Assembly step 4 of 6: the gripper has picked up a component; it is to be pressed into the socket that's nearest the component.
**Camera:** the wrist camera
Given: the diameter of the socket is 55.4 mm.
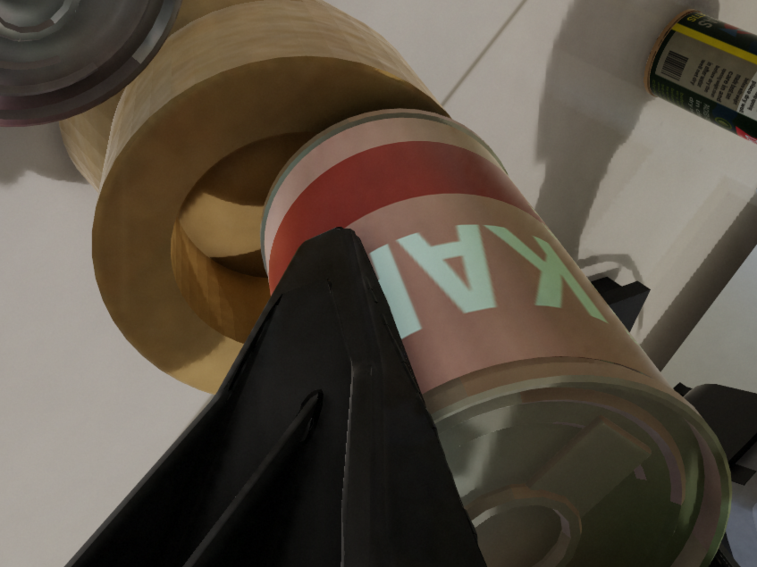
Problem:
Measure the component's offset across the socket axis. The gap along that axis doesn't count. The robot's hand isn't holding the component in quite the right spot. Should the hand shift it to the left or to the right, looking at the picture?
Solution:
It should shift it to the left.

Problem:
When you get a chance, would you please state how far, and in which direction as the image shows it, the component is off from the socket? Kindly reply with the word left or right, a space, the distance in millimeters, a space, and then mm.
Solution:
right 19.4 mm

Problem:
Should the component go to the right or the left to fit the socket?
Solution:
It should go to the left.

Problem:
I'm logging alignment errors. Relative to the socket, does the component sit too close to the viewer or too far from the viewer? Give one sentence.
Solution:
It sits too close to the viewer.
